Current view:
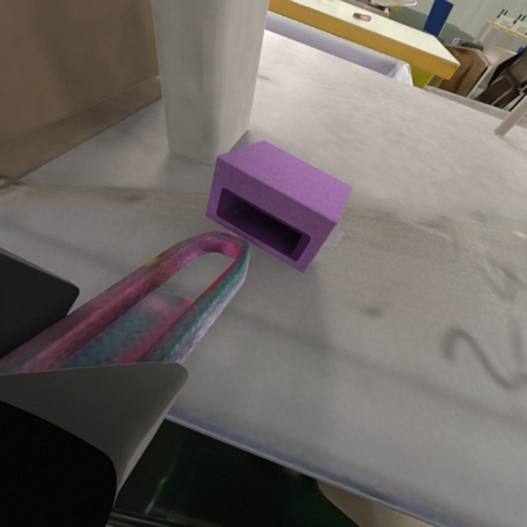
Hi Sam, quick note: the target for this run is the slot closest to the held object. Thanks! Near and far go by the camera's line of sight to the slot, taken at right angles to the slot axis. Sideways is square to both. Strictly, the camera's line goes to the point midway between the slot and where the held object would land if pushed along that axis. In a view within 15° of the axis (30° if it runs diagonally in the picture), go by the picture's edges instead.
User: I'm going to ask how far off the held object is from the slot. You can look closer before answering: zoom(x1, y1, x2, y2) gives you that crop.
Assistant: zoom(30, 150, 310, 430)
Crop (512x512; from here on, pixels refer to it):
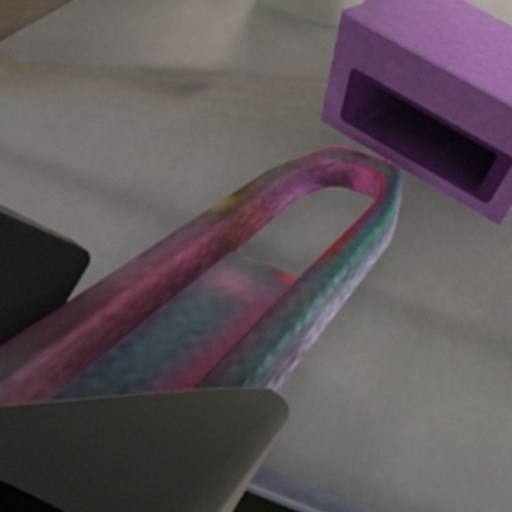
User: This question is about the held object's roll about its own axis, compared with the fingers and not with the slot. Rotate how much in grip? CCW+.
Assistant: -13°
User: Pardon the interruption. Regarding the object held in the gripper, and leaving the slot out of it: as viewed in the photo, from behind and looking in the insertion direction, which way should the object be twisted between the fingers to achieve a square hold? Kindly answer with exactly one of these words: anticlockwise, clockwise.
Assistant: clockwise
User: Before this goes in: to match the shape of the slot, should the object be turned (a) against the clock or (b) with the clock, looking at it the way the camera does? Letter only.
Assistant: b
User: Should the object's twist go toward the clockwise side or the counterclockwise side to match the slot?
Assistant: clockwise
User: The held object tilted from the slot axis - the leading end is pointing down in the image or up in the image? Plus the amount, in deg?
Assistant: 0°
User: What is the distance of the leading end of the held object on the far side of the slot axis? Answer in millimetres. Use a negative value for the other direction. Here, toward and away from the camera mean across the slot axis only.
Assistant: 14
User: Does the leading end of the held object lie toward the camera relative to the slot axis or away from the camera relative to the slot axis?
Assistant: away
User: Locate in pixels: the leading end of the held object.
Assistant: (369,167)
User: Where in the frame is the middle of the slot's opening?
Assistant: (421,137)
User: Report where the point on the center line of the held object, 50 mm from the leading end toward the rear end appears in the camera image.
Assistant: (158,359)
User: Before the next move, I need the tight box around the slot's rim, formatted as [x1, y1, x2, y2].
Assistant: [352, 78, 498, 193]
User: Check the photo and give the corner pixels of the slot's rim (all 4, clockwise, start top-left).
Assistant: (363,78), (498,155), (476,193), (352,121)
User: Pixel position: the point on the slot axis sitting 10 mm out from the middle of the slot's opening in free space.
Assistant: (396,161)
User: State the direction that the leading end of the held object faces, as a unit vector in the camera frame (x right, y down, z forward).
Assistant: [0.41, -0.53, 0.75]
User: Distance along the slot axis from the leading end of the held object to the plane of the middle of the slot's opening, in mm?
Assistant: 1 mm
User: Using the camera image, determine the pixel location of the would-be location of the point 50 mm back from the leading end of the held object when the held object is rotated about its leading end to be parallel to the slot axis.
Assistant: (158,359)
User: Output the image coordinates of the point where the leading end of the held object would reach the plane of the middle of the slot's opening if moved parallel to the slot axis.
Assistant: (371,165)
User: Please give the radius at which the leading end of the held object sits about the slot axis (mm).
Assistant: 14 mm
